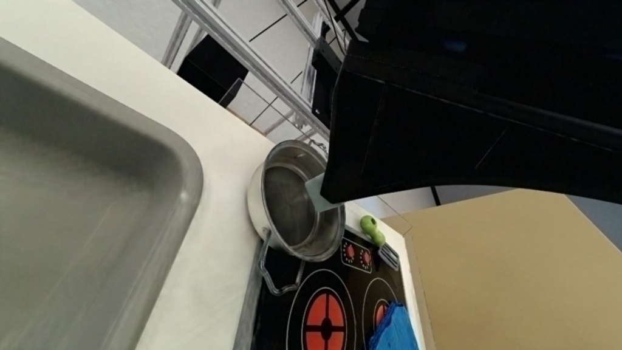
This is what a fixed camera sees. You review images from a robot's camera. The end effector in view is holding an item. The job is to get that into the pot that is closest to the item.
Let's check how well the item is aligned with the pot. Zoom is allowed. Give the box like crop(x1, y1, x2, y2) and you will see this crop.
crop(200, 90, 410, 300)
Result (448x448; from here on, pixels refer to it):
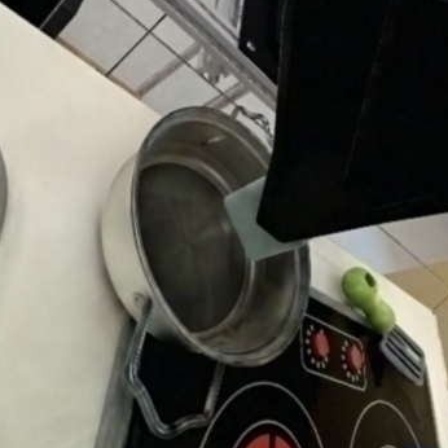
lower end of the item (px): x=254, y=220
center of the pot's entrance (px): x=239, y=225
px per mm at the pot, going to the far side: 1.6
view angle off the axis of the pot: 52°
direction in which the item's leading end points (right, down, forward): [-0.65, 0.35, 0.67]
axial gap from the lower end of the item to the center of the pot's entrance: 12.6 mm
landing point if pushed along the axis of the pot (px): x=229, y=229
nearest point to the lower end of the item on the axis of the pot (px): x=263, y=215

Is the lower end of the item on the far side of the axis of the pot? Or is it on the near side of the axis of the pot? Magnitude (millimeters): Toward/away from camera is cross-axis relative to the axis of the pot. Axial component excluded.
6.6 mm to the near side

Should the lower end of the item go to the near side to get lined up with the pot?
no

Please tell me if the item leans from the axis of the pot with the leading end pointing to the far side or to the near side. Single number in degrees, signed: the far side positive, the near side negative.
7
